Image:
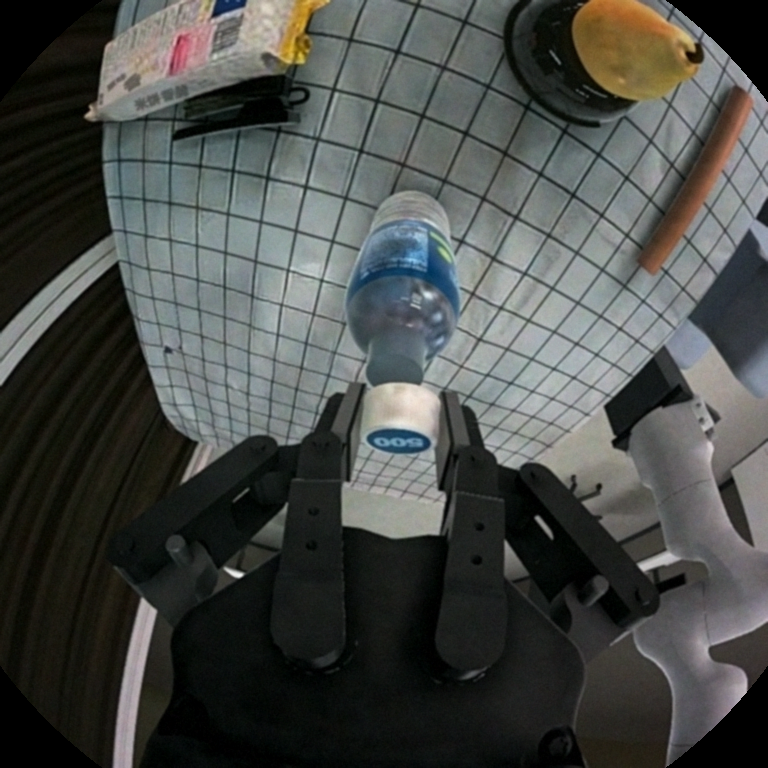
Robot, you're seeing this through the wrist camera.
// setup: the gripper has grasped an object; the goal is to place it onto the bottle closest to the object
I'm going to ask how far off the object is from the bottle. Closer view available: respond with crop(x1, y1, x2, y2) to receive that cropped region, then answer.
crop(340, 360, 480, 500)
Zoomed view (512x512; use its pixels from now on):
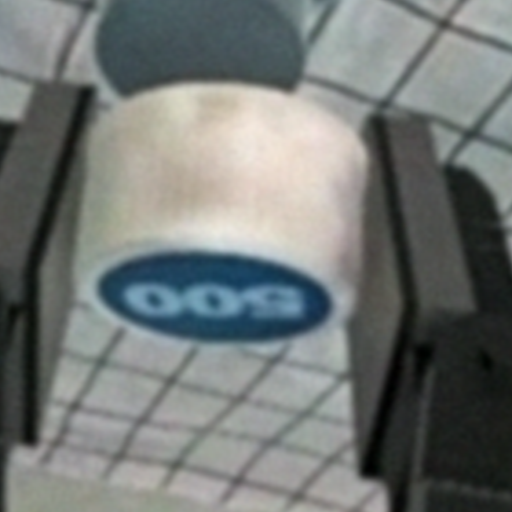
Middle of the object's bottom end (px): (226, 159)
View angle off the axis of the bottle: 46 deg
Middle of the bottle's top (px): (199, 56)
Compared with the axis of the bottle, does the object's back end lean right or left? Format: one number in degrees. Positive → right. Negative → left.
1
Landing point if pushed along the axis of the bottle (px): (234, 73)
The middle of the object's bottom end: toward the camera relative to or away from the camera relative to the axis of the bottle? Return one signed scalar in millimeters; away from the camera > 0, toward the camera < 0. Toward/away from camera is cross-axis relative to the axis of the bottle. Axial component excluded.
2.2
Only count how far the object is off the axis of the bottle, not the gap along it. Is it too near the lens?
No
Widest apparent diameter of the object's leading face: 281 px
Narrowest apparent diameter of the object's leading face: 139 px
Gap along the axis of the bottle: 13.3 mm
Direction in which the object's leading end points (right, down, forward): [0.10, -0.84, 0.54]
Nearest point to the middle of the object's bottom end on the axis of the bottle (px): (189, 143)
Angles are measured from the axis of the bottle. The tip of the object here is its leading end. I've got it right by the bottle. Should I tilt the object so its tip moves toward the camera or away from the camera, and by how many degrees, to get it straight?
Tip away from the camera, 10°
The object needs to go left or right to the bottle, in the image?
Left
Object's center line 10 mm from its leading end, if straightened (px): (220, 232)
